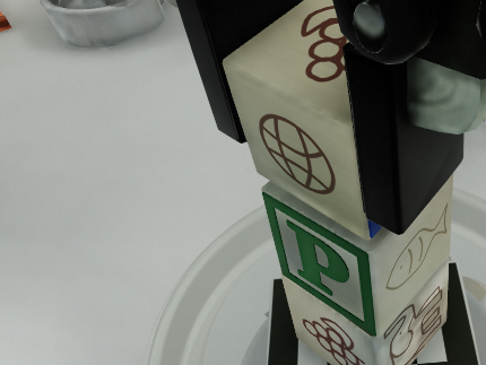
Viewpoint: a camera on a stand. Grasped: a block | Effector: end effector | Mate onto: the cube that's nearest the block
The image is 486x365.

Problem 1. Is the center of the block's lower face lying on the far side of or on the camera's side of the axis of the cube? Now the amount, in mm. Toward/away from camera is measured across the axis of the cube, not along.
0 mm
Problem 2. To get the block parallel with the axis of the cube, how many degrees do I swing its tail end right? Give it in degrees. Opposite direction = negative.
+1
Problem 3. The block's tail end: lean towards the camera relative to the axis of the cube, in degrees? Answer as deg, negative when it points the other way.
+6
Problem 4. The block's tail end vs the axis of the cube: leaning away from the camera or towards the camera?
Towards
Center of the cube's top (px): [358, 175]
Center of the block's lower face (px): [356, 158]
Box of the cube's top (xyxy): [257, 114, 456, 254]
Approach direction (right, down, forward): [0.06, 0.76, 0.64]
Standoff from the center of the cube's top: 5 mm
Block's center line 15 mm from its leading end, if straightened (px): [350, 99]
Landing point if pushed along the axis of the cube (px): [358, 175]
